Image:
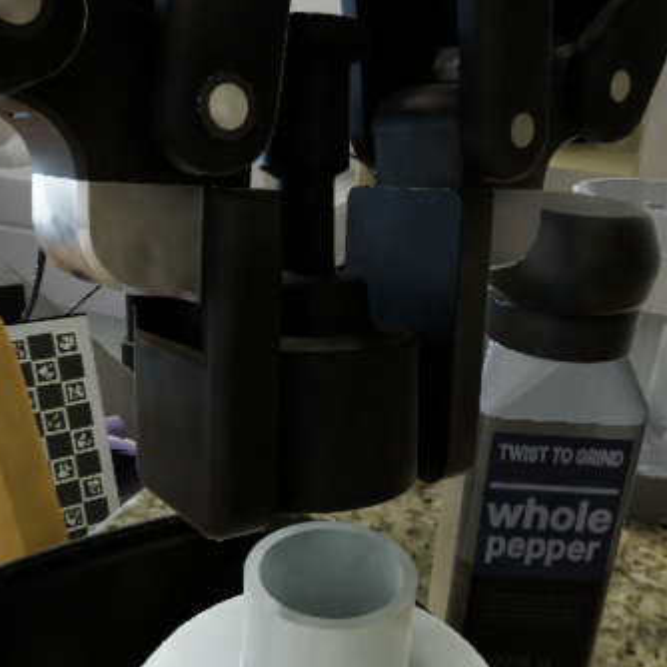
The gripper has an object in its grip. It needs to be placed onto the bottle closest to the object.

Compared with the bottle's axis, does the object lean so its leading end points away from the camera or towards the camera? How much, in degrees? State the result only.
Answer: Towards, 11°

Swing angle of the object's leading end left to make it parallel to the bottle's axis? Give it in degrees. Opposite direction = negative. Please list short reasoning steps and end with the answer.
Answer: Leading end at (310, 476)
50 mm back along its center line: (305, 72)
If it were straight, that would be at (331, 67)
The difference has a component of 28.9 px left
At about 8.94 px/mm, that's 28.9 / 8.94 = 3.2 mm
Its upper end leans asin(3.2 / 50) = 4° that way, so its leading end points right
Final answer: 4

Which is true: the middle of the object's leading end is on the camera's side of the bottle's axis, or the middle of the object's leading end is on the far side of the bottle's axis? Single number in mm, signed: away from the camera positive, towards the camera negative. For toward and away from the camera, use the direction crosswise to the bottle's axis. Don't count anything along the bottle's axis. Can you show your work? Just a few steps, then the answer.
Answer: Leading end at (310, 476), bottle at (331, 569)
Gap along the axis ≈ 14.8 mm
Pushed straight on, it lands at (305, 570)
Its miss has a component of 1.9 px towards the camera
Scale that way ≈ 4.42 px/mm
Offset = 1.9 / 4.42 = 0.4 mm
Final answer: -0.4

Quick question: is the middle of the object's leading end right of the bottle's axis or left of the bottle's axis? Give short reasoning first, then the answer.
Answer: Leading end at (310, 476), bottle at (331, 569)
Gap along the axis ≈ 14.8 mm
Pushed straight on, it lands at (305, 570)
Its miss has a component of 25.8 px left
Scale that way ≈ 7.24 px/mm
Offset = 25.8 / 7.24 = 3.6 mm
Final answer: Left
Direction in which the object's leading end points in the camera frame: [0.00, 0.98, 0.21]
